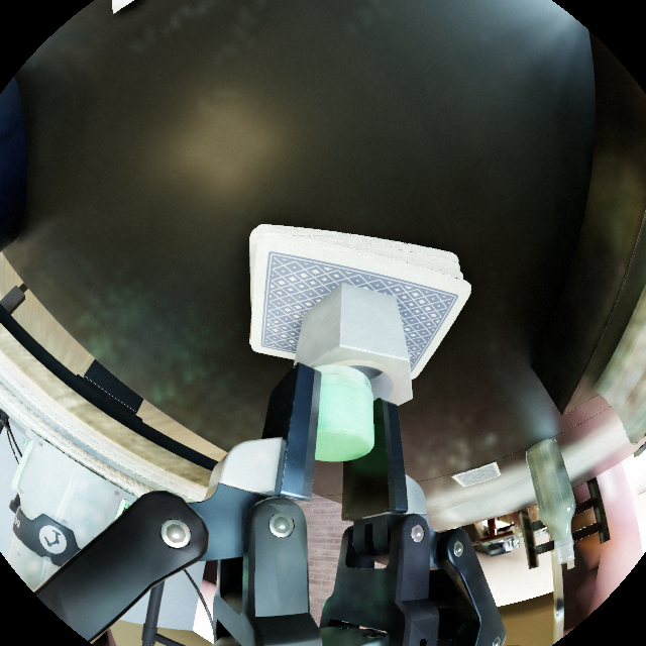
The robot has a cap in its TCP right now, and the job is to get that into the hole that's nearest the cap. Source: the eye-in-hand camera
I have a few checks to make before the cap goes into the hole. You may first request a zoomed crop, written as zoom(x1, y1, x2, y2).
zoom(220, 280, 460, 520)
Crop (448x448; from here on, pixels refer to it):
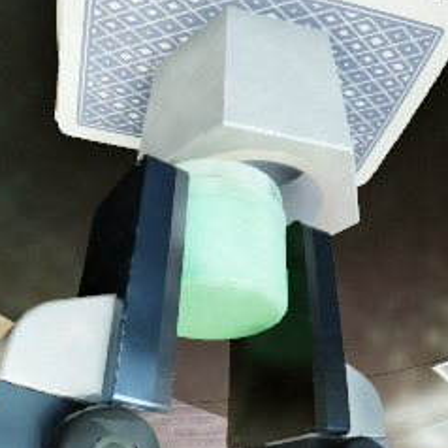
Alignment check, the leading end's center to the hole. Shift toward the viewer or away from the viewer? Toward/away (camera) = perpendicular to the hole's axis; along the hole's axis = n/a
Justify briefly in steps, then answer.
Leading end at (212, 201), hole at (252, 205)
Gap along the axis ≈ 1.4 mm
Pushed straight in, it lands at (213, 195)
Its miss has a component of 9.1 px toward the viewer
Scale that way ≈ 3.14 px/mm
Offset = 9.1 / 3.14 = 2.9 mm
So: Away
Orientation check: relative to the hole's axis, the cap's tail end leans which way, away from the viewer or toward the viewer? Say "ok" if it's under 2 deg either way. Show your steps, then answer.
If it were straight, the cap would be seen about 54° from end-on
It's seen about 54° from end-on
Its tail end leans 54 - 54 = 0°
So: ok
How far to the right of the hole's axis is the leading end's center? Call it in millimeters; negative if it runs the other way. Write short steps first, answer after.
Leading end at (212, 201), hole at (252, 205)
Gap along the axis ≈ 1.4 mm
Pushed straight in, it lands at (213, 195)
Its miss has a component of 39.8 px to the left
Scale that way ≈ 5.37 px/mm
Offset = 39.8 / 5.37 = 7.4 mm
So: -7.4
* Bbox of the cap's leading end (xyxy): [144, 157, 281, 238]
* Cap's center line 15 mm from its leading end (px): (209, 274)
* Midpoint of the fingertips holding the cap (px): (213, 220)
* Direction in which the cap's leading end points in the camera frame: [0.06, -0.65, 0.76]
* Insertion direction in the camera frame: [0.07, -0.65, 0.76]
